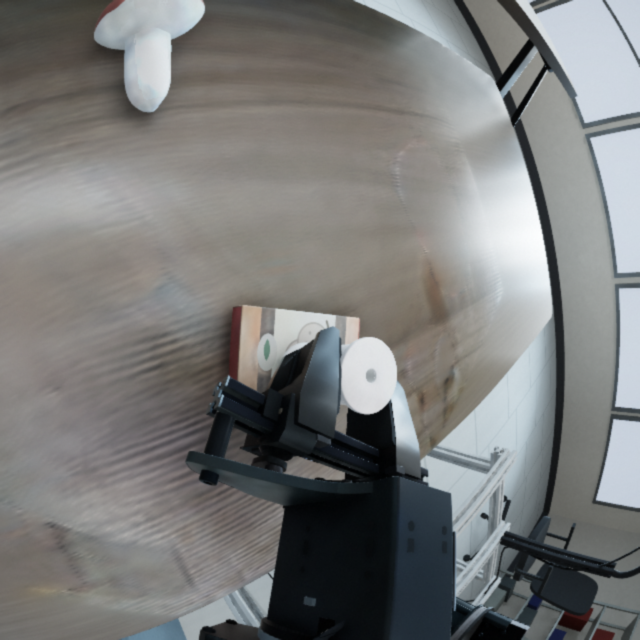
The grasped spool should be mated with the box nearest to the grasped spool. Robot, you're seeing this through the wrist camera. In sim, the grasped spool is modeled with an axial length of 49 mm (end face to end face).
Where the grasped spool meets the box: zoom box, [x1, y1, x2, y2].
[180, 250, 420, 490]
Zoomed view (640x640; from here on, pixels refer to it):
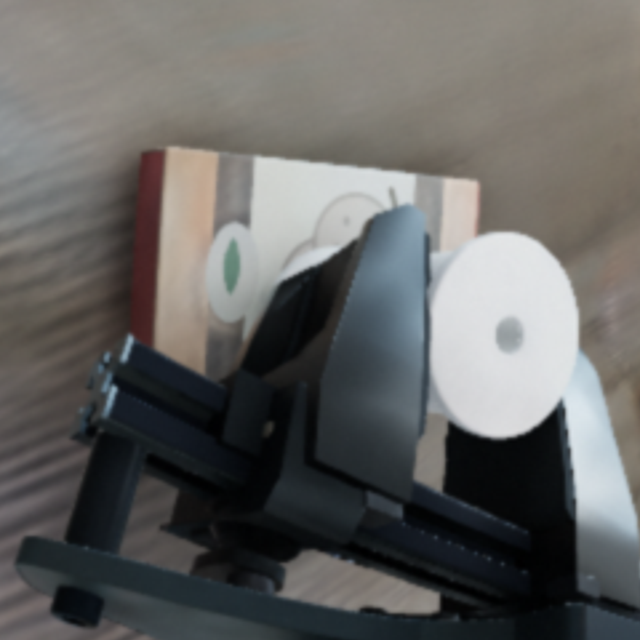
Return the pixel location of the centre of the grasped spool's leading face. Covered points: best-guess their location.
[332, 326]
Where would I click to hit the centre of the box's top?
[335, 287]
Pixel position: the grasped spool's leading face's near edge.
[262, 312]
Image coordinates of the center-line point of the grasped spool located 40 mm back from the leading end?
[469, 333]
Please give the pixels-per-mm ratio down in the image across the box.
5.1
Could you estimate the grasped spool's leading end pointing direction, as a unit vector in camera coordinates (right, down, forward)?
[-0.56, 0.10, 0.82]
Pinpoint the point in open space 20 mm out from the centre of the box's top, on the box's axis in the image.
[395, 298]
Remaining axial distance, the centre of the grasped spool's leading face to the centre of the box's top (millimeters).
5 mm
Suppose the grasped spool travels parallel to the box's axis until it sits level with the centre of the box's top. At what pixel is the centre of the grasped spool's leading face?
[320, 323]
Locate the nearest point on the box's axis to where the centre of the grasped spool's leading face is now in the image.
[348, 290]
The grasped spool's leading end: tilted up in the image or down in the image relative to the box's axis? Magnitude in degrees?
Down, 5°
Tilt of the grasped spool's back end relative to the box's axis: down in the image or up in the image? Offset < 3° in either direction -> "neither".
Up
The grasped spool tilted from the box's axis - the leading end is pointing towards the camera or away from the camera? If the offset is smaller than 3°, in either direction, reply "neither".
neither
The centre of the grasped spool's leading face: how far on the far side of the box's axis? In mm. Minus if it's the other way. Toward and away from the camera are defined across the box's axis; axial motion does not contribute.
-2
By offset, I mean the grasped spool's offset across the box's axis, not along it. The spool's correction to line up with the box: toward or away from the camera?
Away
